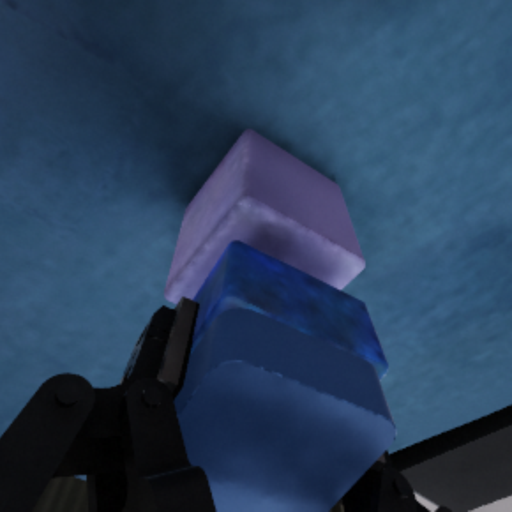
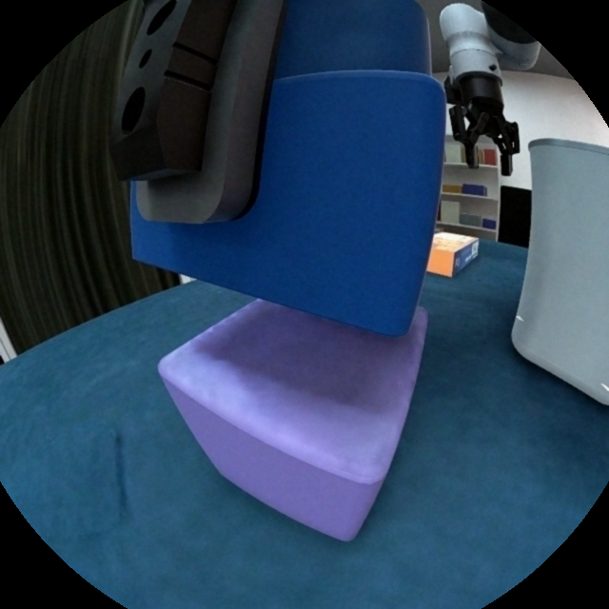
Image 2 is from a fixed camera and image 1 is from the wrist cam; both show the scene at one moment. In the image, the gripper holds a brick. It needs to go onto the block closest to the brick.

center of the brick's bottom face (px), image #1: (262, 329)
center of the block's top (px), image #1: (264, 284)
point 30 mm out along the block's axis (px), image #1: (266, 341)
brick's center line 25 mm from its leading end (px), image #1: (263, 380)
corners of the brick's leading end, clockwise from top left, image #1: (232, 236), (369, 303), (287, 405), (156, 355)
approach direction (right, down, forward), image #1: [-0.08, -0.51, 0.86]
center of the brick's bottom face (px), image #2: (295, 254)
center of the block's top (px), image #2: (303, 333)
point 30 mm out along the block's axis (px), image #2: (294, 234)
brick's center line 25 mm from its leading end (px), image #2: (304, 162)
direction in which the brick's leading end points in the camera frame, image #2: [-0.10, 0.91, 0.40]
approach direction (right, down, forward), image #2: [0.08, 0.91, 0.42]
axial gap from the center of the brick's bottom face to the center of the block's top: 24 mm
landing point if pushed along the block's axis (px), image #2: (302, 331)
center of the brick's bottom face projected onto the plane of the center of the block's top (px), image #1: (262, 284)
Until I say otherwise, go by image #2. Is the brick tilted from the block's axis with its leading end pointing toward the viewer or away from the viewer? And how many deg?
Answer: 0.6° toward
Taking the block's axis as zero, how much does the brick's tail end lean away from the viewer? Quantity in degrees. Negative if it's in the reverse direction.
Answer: 0.6
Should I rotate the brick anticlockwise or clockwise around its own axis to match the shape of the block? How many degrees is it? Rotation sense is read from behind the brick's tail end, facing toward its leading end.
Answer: 4.4° clockwise
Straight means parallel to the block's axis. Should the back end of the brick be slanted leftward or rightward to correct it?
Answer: It should be slanted leftward.
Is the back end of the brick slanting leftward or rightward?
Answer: It slants rightward.
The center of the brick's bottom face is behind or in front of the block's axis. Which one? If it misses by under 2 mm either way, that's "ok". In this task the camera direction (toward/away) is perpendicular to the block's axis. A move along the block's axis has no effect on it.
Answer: ok
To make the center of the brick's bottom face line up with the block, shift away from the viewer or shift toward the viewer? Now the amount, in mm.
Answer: 1 mm toward
